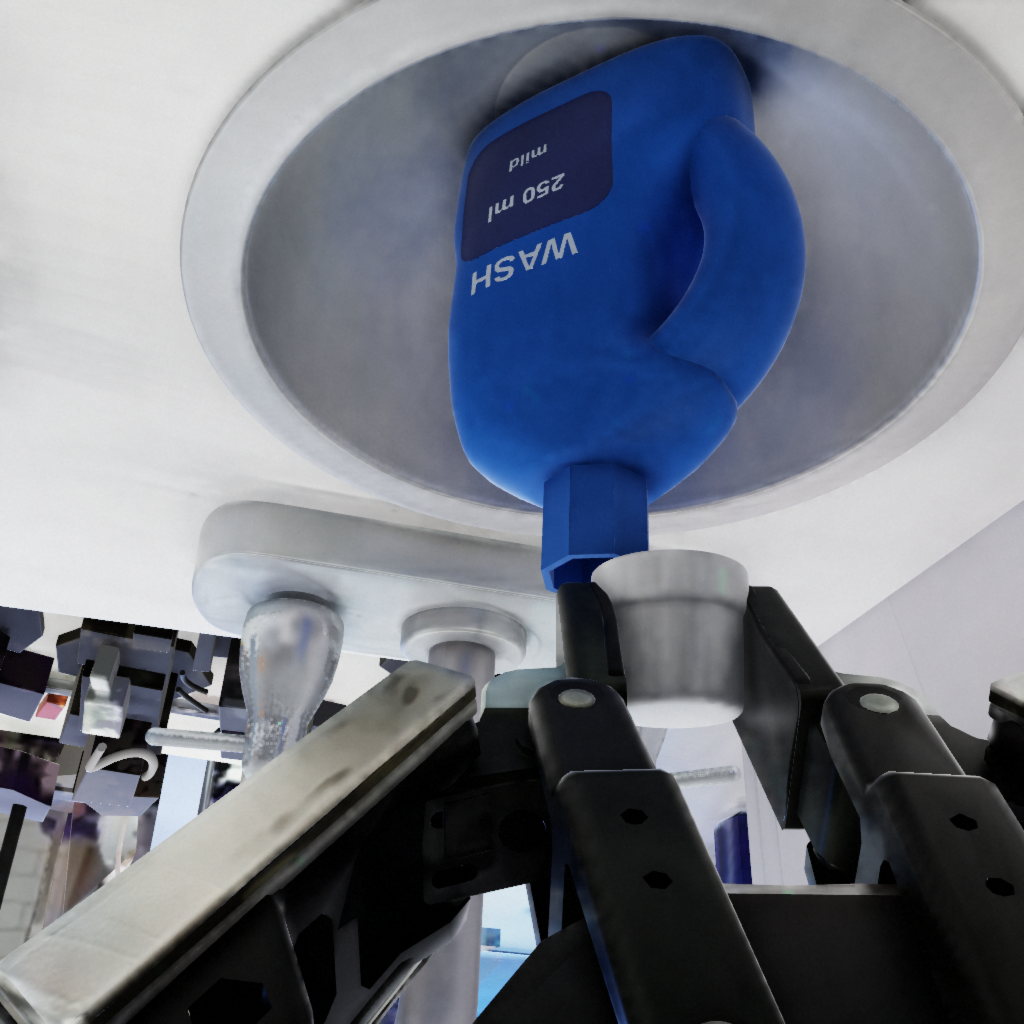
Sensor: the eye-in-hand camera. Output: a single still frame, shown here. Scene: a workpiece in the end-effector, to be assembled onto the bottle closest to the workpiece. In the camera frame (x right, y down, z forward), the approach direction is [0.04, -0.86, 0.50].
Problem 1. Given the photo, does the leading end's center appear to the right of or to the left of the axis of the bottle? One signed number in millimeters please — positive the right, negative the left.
+12.3
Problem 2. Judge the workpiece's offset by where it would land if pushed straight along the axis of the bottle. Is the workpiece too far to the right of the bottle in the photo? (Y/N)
Y
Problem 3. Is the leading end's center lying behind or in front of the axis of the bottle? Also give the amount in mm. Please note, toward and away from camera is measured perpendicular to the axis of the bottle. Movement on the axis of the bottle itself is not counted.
in front, 12.6 mm
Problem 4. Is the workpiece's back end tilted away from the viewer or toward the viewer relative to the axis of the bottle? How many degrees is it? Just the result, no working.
away, 7.4 degrees
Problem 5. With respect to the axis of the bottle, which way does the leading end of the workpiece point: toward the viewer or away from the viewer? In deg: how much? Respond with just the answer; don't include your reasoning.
toward, 7.4 degrees
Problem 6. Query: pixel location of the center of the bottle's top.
[596, 579]
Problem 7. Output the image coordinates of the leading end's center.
[668, 576]
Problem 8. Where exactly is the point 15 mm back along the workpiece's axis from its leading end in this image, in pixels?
[671, 665]
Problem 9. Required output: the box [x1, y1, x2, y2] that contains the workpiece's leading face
[590, 548, 747, 600]
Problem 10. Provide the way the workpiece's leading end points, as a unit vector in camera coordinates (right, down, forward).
[0.03, -0.92, 0.39]
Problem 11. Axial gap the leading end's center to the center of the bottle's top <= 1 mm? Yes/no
no
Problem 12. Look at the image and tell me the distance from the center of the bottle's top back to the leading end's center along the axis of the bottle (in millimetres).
5.9 mm
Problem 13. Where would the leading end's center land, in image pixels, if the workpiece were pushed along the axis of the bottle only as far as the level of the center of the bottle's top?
[667, 544]
